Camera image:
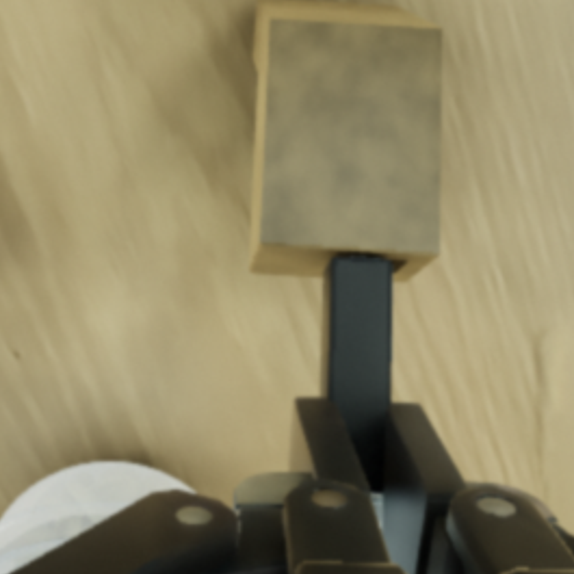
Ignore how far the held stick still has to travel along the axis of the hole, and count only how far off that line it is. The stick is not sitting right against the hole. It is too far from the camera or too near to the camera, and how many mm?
Too near to the camera, by 7.5 mm.
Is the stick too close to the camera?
Yes.
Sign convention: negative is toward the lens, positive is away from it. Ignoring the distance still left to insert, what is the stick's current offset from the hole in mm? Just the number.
-7.5
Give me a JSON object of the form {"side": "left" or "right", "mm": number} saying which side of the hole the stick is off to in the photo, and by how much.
{"side": "left", "mm": 1.7}
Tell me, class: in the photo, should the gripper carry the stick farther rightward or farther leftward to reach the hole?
It should carry it farther rightward.
